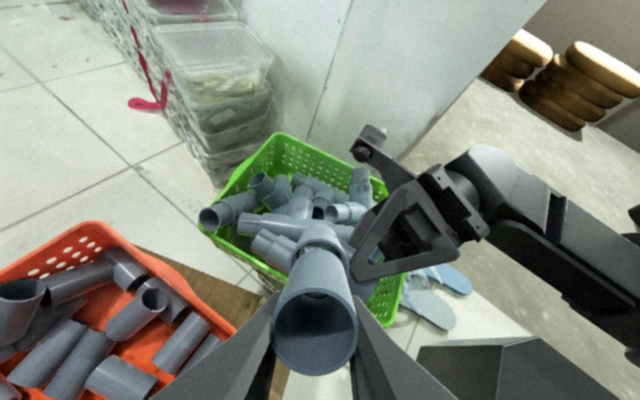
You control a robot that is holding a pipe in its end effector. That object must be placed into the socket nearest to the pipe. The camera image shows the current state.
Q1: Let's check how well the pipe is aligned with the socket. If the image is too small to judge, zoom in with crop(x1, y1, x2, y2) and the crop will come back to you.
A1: crop(280, 220, 420, 360)
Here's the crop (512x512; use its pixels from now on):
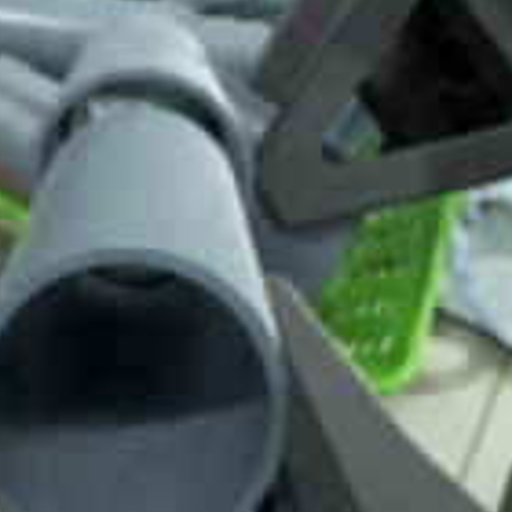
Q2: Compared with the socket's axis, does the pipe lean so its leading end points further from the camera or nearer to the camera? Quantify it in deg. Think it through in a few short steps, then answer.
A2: If it were straight, the pipe would be seen about 17° from end-on
It's seen about 19° from end-on
Its back end leans 19 - 17 = 2° further from the camera, so its leading end points nearer to the camera
=> 2° nearer
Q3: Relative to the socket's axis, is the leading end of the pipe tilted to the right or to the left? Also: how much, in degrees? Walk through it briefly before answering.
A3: Leading end at (139, 203)
50 mm back along its center line: (127, 372)
If it were straight, that would be at (135, 361)
The difference has a component of 7.5 px to the left
At about 10.07 px/mm, that's 7.5 / 10.07 = 0.7 mm
Its back end leans asin(0.7 / 50) = 1° that way, so its leading end points to the right
=> 1° right
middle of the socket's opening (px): (139, 180)
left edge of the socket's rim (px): (40, 177)
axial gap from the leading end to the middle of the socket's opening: 7.1 mm
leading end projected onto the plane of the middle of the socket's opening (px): (140, 190)
